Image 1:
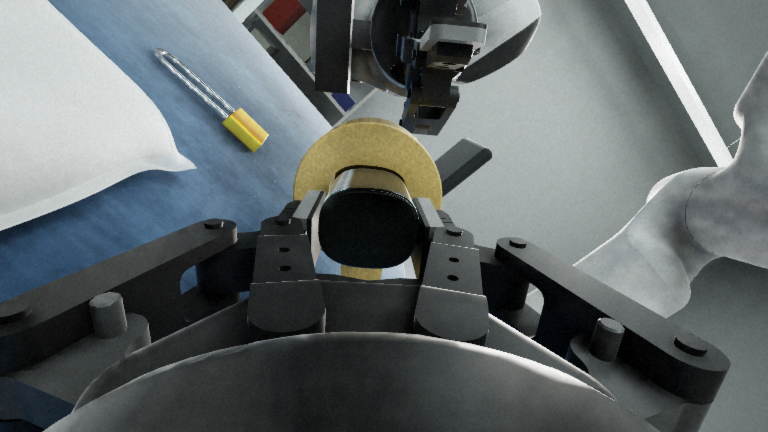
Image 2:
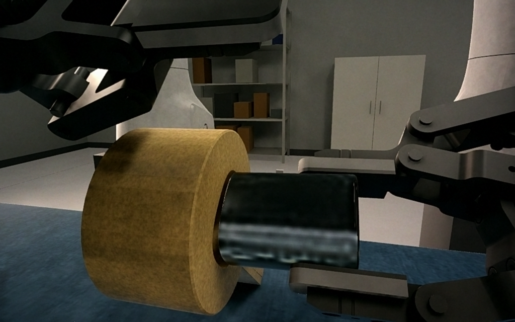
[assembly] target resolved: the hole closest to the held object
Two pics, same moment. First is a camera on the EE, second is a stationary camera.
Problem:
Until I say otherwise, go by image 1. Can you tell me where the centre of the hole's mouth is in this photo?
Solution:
(367, 198)

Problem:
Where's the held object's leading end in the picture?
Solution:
(368, 200)

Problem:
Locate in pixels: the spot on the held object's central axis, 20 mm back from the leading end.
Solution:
(368, 210)

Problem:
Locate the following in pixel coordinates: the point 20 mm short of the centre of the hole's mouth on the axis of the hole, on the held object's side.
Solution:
(366, 210)

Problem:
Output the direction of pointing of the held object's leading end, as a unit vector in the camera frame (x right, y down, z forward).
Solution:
[-0.04, -0.26, 0.96]

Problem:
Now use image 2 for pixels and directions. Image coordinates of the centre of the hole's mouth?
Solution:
(229, 218)

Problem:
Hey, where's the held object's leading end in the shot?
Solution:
(234, 217)

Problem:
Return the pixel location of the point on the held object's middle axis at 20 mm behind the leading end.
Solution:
(280, 220)

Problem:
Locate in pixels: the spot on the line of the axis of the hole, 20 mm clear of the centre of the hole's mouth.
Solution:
(276, 222)

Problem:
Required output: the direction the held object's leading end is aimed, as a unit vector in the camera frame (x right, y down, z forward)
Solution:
[-0.97, -0.01, 0.26]

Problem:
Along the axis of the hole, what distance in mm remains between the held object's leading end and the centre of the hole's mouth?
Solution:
1.9 mm

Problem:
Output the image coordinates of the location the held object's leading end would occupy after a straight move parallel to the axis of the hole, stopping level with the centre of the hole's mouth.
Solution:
(230, 217)

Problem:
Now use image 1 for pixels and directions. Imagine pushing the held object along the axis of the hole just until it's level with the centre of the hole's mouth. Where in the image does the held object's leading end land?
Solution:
(368, 199)

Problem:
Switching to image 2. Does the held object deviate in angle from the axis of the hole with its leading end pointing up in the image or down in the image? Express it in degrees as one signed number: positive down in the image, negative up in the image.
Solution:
2

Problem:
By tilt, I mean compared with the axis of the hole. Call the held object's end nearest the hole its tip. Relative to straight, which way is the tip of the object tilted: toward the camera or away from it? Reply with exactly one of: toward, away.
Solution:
away
